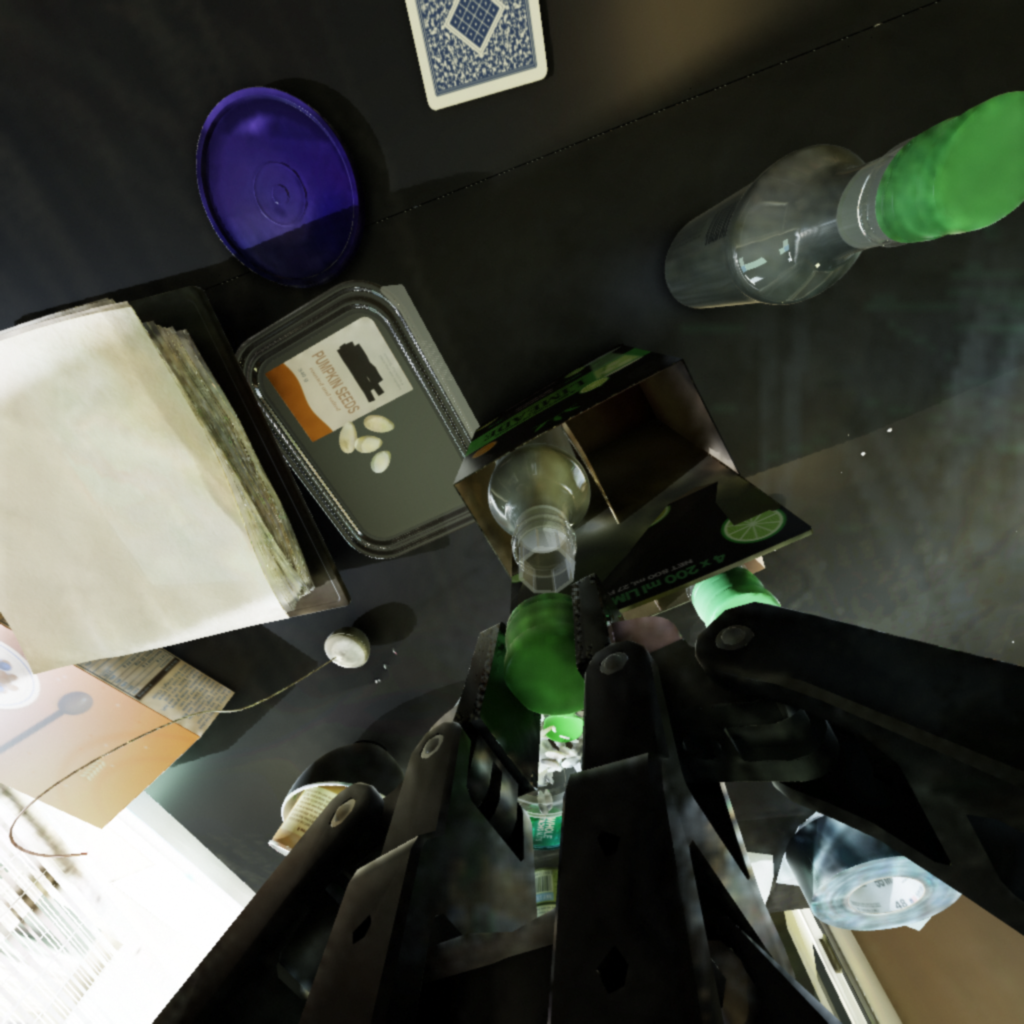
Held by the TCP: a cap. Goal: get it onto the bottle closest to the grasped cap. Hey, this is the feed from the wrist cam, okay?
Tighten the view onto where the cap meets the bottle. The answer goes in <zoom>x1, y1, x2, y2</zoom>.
<zoom>390, 540, 610, 760</zoom>
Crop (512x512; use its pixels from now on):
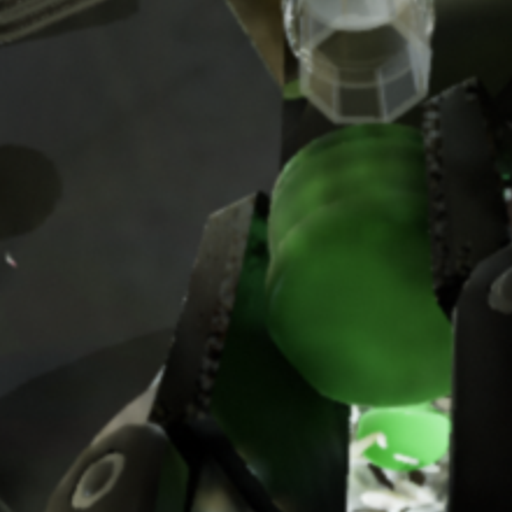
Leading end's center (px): [376, 210]
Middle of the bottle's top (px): [364, 71]
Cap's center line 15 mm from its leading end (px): [387, 304]
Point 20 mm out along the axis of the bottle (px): [373, 157]
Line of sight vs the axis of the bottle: 33°
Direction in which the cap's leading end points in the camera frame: [0.02, -0.38, 0.92]
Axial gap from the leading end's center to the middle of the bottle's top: 30.2 mm
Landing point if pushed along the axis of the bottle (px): [362, 71]
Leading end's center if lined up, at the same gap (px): [379, 211]

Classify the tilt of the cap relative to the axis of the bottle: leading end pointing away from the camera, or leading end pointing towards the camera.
Away

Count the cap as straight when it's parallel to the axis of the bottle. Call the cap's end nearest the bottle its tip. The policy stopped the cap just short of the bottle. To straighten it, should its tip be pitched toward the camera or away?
Its tip should be pitched toward the camera.

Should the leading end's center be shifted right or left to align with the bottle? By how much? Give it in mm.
Right, 0.4 mm
